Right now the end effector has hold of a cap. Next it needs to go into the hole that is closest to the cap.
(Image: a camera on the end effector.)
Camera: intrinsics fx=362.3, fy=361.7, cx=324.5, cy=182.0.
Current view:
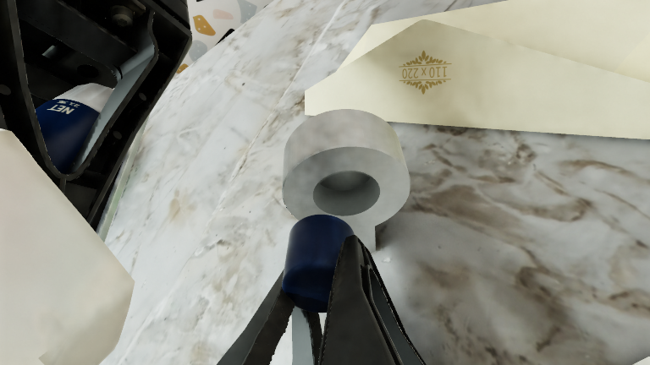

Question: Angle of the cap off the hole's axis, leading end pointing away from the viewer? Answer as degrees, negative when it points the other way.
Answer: 11

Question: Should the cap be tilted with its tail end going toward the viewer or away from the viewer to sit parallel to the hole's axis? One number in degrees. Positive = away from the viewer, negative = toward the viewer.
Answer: 11

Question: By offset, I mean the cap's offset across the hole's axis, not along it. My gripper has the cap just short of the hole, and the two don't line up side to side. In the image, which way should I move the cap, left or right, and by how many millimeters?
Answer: Right, 11.2 mm

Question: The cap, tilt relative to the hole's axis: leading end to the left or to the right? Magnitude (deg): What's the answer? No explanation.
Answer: 3° right

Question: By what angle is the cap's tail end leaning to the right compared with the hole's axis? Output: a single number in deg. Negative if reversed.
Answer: -3

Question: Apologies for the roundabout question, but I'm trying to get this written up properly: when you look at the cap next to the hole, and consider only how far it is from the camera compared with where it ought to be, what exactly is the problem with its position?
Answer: It's too far from the camera

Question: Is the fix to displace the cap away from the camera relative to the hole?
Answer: No
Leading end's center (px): [322, 239]
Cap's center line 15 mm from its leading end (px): [320, 268]
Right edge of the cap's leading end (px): [355, 238]
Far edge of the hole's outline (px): [347, 215]
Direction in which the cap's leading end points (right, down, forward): [0.03, -0.57, 0.82]
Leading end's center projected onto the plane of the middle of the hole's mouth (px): [320, 208]
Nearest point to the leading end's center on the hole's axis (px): [349, 225]
